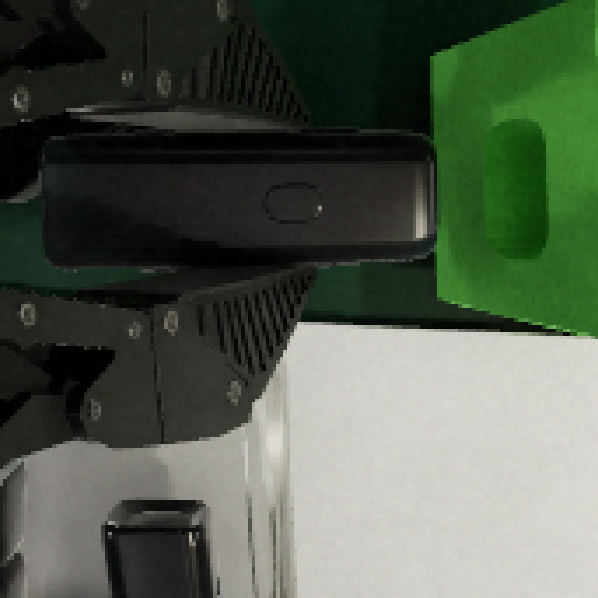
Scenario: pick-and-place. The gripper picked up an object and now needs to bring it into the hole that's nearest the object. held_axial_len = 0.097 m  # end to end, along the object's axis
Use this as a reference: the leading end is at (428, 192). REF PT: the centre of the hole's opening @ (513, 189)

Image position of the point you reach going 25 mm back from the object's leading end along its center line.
(333, 194)

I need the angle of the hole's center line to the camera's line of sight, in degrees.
62°

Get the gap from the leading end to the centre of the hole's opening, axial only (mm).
16.7 mm

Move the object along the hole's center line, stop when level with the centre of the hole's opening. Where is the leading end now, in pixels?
(486, 190)

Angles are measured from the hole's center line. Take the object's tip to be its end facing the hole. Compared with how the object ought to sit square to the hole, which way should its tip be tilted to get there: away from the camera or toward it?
Away from the camera

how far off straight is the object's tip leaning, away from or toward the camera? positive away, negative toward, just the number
-9°

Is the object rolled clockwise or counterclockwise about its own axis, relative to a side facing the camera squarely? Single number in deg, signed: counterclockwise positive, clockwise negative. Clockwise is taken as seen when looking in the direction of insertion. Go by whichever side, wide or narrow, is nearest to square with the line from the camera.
-6

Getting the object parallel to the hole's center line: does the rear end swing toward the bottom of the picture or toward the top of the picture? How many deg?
0°

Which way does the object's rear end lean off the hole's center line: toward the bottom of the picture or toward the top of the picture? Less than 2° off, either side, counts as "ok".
ok

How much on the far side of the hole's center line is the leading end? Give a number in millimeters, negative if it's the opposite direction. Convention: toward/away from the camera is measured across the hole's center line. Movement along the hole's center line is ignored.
15.2
